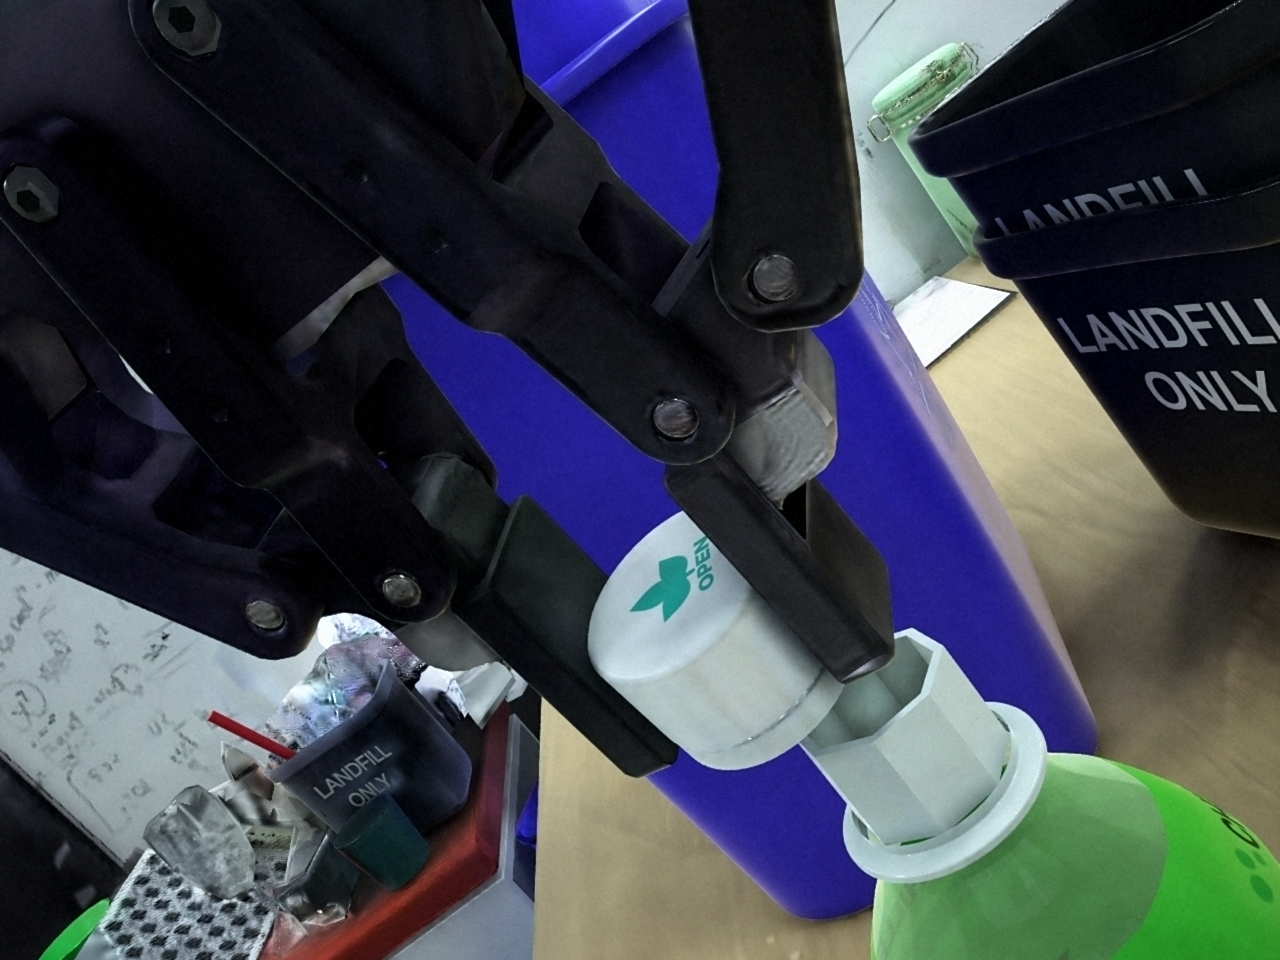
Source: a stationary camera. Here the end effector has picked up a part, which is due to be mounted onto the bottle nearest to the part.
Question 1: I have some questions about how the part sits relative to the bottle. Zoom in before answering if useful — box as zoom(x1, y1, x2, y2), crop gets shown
zoom(620, 440, 1140, 960)
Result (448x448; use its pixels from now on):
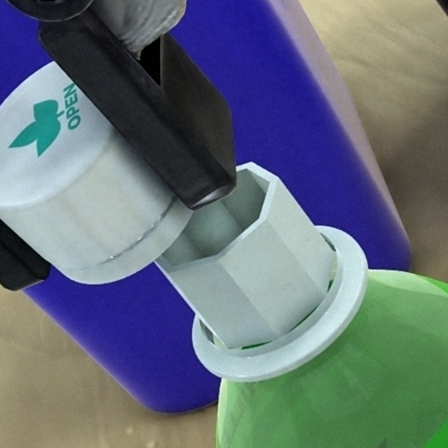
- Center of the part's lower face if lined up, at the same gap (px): [174, 167]
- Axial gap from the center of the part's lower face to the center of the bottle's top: 1.05 cm
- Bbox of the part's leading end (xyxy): [50, 126, 204, 285]
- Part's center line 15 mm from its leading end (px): [67, 146]
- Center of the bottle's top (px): [211, 215]
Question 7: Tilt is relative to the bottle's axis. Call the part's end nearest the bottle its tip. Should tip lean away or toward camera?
toward
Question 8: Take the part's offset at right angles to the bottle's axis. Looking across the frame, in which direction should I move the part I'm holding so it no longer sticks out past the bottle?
To the right.
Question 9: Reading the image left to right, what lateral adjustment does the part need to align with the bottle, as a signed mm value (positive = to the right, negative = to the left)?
+9.6 mm
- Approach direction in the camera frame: [0.60, 0.76, 0.24]
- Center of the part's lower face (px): [124, 202]
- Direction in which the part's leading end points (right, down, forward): [0.63, 0.64, 0.45]
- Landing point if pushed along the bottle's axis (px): [162, 249]
